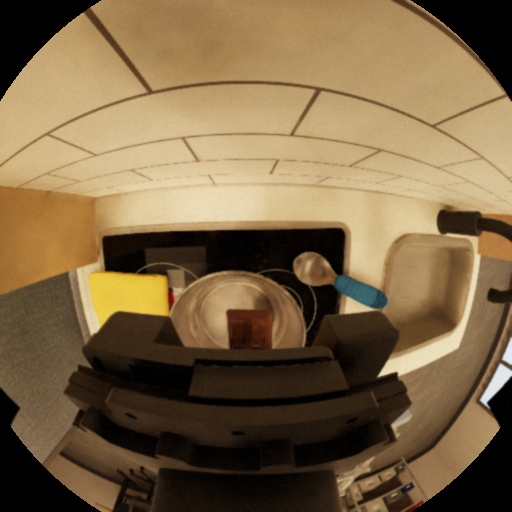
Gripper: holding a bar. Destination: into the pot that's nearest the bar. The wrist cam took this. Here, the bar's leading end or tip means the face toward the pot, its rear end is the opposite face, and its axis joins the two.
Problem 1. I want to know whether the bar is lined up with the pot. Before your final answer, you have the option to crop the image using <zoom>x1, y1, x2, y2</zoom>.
<zoom>100, 200, 370, 470</zoom>
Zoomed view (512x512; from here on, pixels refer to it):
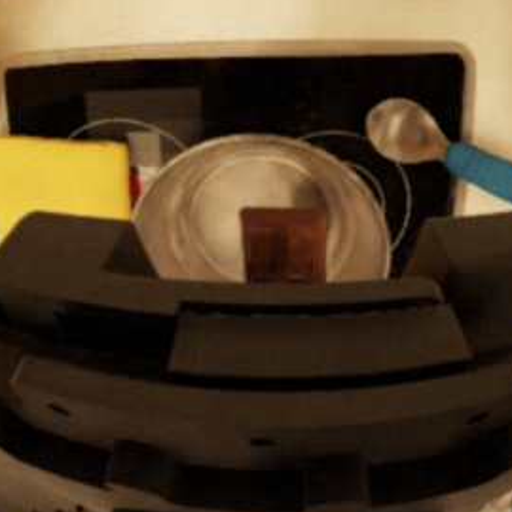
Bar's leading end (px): (285, 285)
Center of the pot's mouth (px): (258, 269)
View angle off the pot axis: 33°
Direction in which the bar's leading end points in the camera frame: [0.07, -0.08, 0.99]
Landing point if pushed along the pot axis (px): (284, 274)
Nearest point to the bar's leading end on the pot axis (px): (257, 279)

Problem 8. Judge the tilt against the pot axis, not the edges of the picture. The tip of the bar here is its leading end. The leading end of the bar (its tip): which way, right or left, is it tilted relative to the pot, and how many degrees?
Right, 7°

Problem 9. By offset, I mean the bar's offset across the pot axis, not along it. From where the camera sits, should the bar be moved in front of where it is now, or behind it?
in front

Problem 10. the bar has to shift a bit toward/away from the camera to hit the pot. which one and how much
toward, 3 mm

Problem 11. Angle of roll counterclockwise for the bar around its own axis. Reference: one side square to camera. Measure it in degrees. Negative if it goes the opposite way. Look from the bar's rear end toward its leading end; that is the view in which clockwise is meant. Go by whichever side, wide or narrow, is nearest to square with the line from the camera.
11

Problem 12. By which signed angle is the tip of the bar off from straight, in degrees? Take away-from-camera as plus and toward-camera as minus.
+4°

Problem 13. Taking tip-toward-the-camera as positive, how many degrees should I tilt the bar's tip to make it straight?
4 degrees
